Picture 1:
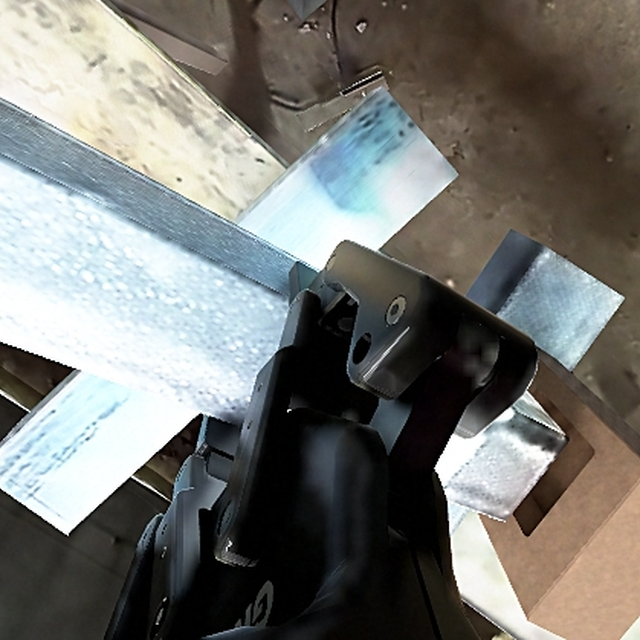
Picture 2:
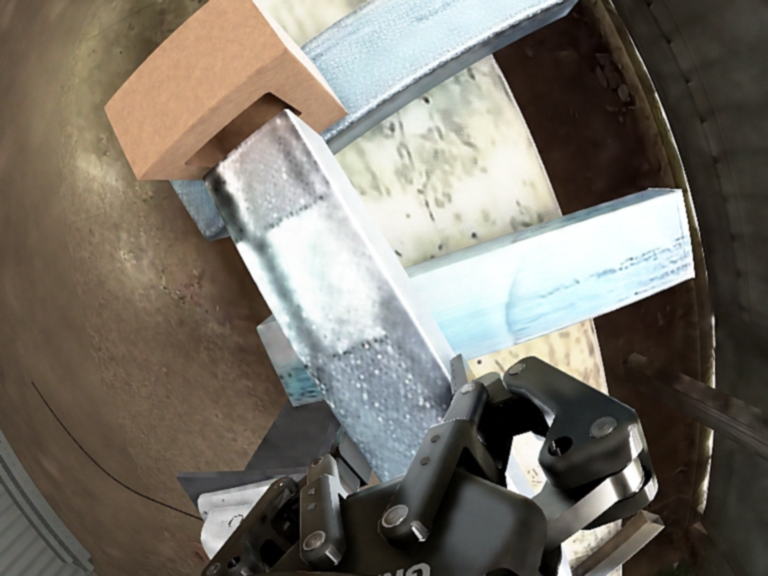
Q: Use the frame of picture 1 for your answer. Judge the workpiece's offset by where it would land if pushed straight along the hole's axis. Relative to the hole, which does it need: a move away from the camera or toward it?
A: toward

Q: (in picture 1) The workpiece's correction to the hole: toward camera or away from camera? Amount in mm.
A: Toward camera, 4.5 mm.

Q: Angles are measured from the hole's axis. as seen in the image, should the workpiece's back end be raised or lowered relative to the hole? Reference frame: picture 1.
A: it should be raised.

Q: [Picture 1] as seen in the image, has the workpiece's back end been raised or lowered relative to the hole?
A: it's been lowered.

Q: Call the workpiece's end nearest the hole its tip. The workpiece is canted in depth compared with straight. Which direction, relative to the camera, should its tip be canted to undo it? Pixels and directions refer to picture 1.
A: Toward the camera

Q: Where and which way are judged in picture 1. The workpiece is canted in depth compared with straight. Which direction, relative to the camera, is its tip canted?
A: Away from the camera

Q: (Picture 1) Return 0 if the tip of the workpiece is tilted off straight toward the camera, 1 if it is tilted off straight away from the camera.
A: 1
